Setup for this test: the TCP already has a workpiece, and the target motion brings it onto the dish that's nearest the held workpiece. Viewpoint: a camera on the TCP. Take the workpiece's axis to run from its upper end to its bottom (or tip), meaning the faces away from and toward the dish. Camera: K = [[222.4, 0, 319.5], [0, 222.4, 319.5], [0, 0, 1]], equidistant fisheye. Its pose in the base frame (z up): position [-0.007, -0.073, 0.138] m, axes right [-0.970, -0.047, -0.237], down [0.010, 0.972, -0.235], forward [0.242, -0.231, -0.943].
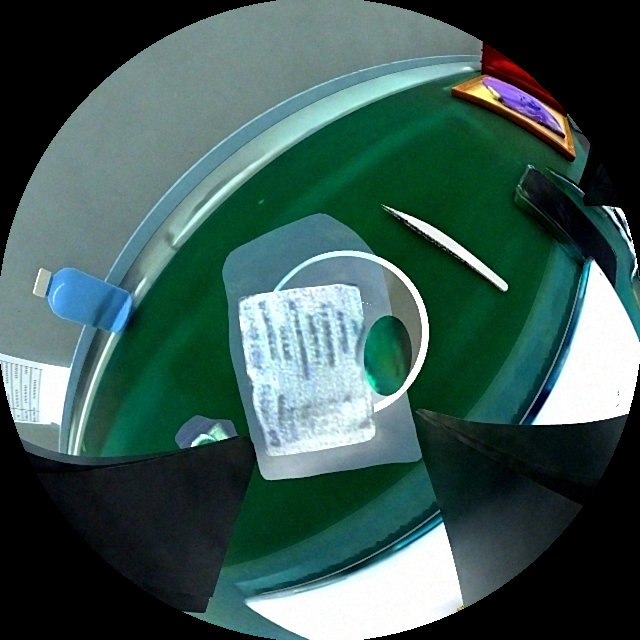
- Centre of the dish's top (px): [339, 328]
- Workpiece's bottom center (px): [310, 339]
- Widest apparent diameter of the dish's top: 172 px
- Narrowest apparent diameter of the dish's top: 166 px
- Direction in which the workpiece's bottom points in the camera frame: [0.23, 0.22, 0.95]
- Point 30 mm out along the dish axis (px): [322, 306]
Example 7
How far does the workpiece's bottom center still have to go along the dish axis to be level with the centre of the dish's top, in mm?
Unclear when looking along the axis: about 0 to 4 mm. A look from the side would settle it.
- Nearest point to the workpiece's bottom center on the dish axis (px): [338, 327]
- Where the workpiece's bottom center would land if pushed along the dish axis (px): [311, 339]
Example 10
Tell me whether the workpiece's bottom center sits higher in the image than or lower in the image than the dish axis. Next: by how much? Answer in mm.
4.2 mm lower
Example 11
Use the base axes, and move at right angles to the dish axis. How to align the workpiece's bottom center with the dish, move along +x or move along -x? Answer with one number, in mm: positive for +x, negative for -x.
-11.6
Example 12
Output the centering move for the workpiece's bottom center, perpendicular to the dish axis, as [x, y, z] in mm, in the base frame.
[-11.6, -4.8, 0.0]
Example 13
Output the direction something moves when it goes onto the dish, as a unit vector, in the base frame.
[0.00, 0.00, -1.00]
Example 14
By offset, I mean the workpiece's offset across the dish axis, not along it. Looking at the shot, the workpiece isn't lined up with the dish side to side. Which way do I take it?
Right
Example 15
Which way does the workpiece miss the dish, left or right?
left
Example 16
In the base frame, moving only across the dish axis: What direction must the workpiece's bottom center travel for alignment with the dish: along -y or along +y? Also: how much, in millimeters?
4.8 mm -y
